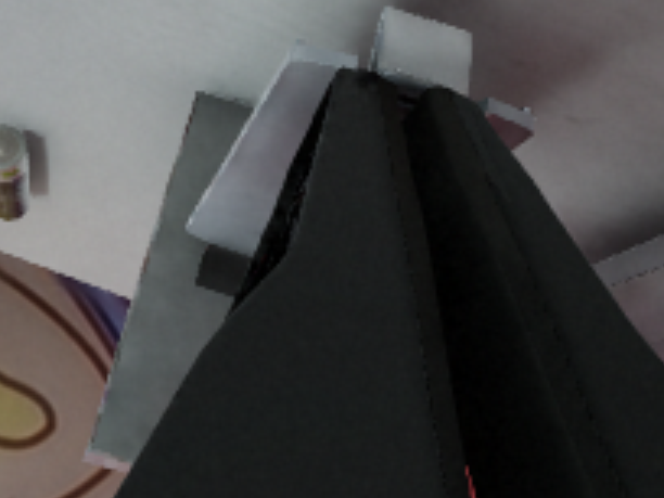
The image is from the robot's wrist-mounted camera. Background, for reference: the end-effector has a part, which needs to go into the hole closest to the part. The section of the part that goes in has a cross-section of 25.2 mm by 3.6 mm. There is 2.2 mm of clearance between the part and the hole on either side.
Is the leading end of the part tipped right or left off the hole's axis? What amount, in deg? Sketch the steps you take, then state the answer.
Leading end at (261, 252)
50 mm back along its center line: (377, 128)
If it were straight, that would be at (354, 140)
The difference has a component of 23.5 px right
At about 9.19 px/mm, that's 23.5 / 9.19 = 2.6 mm
Its back end leans asin(2.6 / 50) = 3° that way, so its leading end points left
=> left, 3°

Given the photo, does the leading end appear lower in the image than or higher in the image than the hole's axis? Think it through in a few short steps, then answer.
Leading end at (261, 252), hole at (288, 289)
Gap along the axis ≈ 6.4 mm
Pushed straight in, it lands at (254, 261)
Its miss has a component of 26.5 px toward the top of the picture
Scale that way ≈ 6.12 px/mm
Offset = 26.5 / 6.12 = 4.3 mm
=> higher

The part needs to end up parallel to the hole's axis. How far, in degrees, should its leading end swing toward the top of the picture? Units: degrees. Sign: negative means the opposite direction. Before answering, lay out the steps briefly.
Leading end at (261, 252)
50 mm back along its center line: (377, 128)
If it were straight, that would be at (354, 140)
The difference has a component of 13.4 px toward the top of the picture
At about 8.93 px/mm, that's 13.4 / 8.93 = 1.5 mm
Its back end leans asin(1.5 / 50) = 2° that way, so its leading end points toward the bottom of the picture
=> 2

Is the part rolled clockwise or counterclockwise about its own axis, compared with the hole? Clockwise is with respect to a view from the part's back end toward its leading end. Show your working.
Across its leading end, its midline runs from (204, 236) to (317, 267)
Matched to the hole, that would run from (205, 234) to (317, 269)
So it's rolled about 3° counterclockwise
=> counterclockwise

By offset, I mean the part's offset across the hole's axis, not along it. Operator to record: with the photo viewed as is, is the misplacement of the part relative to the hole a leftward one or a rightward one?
Leftward

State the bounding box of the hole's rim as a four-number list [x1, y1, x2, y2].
[193, 239, 380, 339]

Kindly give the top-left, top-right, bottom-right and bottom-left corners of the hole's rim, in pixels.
(207, 239), (380, 291), (370, 339), (193, 286)

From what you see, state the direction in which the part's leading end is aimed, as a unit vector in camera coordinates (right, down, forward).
[-0.23, 0.31, 0.92]

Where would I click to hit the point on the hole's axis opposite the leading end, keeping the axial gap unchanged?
(297, 281)
